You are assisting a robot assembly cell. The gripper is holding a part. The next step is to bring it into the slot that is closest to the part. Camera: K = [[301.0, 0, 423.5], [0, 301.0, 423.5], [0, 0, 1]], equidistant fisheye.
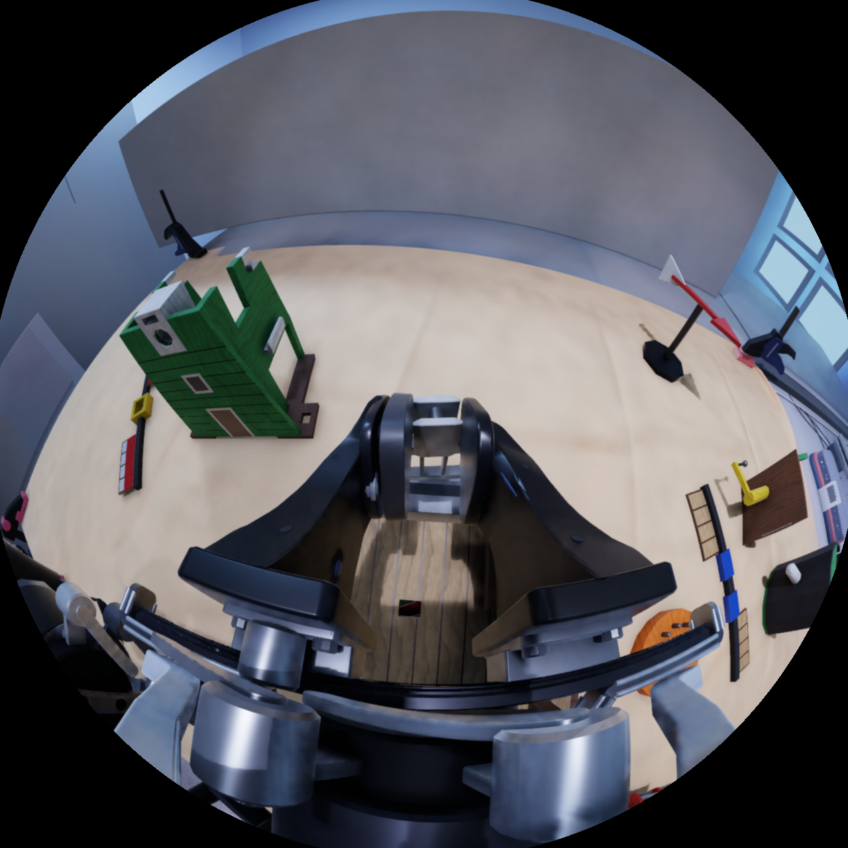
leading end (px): (431, 477)
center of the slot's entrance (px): (434, 489)
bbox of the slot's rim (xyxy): [396, 481, 471, 497]
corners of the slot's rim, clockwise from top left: (397, 481), (471, 486), (471, 497), (396, 492)
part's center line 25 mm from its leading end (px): (433, 458)
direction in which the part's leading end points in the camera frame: [-0.01, 0.52, 0.85]
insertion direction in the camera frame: [0.00, 0.52, 0.85]
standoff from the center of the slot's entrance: 14 mm
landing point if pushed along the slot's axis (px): (431, 485)
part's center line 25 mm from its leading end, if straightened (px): (433, 458)
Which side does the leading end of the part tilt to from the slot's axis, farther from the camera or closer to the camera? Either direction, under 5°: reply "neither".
neither
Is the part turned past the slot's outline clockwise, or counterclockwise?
counterclockwise
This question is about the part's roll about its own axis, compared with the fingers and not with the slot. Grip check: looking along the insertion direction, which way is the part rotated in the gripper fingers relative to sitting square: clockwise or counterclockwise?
Counterclockwise
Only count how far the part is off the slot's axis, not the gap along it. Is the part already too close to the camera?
No
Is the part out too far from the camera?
Yes
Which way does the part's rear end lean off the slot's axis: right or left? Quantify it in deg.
0°
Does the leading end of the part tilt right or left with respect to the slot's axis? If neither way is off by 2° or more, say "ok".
ok
